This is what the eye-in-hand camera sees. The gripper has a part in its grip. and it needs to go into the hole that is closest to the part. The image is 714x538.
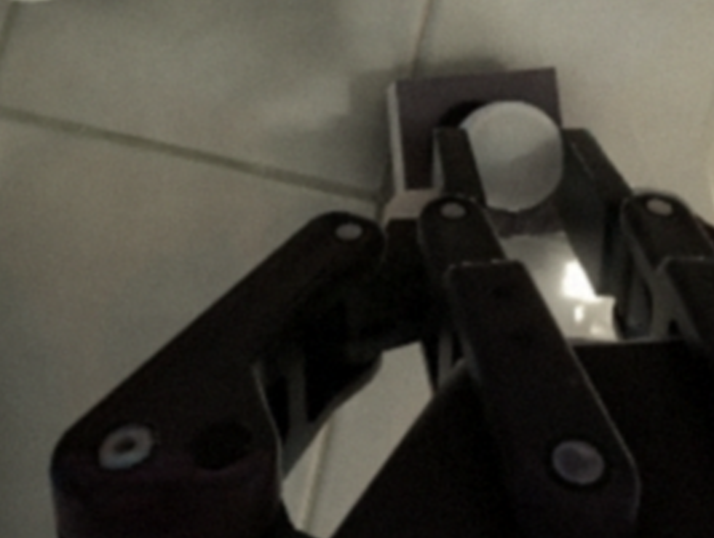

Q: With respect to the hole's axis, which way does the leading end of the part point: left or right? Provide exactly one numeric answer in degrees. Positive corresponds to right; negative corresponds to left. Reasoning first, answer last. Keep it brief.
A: Leading end at (502, 154)
10 mm back along its center line: (511, 155)
If it were straight, that would be at (512, 154)
The difference has a component of 1.4 px left
At about 4.14 px/mm, that's 1.4 / 4.14 = 0.3 mm
Its tail end leans asin(0.3 / 10) = 2° that way, so its leading end points right
So: 2

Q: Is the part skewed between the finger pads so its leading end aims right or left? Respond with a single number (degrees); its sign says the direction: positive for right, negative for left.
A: -1

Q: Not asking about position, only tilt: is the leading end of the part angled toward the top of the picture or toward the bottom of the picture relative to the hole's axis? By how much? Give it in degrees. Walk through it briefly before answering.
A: Leading end at (502, 154)
10 mm back along its center line: (511, 155)
If it were straight, that would be at (512, 154)
The difference has a component of 0.3 px toward the bottom of the picture
At about 4.3 px/mm, that's 0.3 / 4.3 = 0.1 mm
Its tail end leans asin(0.1 / 10) = 1° that way, so its leading end points toward the top of the picture
So: 1° up

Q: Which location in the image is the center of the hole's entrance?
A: (481, 152)

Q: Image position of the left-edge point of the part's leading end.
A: (451, 154)

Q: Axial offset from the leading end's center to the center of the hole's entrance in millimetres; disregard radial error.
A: Unclear from nearly end-on: probably 0 to 13 mm. A side view would help.

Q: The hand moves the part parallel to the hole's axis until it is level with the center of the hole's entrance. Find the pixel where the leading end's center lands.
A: (500, 154)
